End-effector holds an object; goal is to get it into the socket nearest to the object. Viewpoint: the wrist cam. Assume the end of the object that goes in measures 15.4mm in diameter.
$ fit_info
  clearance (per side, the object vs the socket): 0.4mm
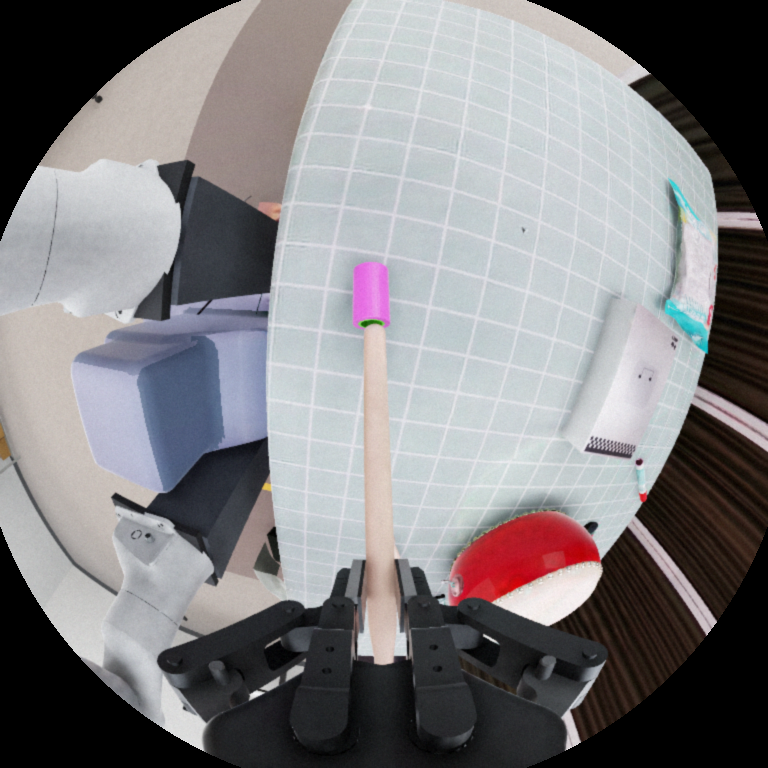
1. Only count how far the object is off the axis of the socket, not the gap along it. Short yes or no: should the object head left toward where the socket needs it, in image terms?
Yes
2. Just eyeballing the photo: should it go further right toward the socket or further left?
It should go further left.
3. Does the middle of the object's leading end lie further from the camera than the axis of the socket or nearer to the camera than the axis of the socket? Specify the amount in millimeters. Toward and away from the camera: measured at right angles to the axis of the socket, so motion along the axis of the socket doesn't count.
nearer, 1.7 mm
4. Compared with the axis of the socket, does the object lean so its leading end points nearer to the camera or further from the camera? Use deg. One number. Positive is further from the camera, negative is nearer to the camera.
20
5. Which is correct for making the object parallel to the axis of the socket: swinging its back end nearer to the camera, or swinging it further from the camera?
further
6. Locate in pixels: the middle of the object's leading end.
x=374, y=328
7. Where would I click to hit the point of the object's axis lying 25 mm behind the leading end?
x=375, y=356
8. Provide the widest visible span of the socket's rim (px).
22 px
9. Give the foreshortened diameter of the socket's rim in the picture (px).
8 px
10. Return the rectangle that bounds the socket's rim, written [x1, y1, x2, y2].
[360, 320, 382, 327]
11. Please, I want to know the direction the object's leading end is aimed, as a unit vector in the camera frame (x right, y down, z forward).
[-0.03, -0.88, 0.48]
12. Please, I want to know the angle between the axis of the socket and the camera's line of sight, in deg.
69°
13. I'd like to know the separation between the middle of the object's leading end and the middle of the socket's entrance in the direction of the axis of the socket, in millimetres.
4.1 mm
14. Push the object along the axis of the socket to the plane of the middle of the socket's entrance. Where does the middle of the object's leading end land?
x=374, y=323
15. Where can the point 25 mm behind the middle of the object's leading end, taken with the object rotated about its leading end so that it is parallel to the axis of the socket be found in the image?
x=375, y=361
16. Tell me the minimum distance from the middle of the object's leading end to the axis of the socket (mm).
2.8 mm
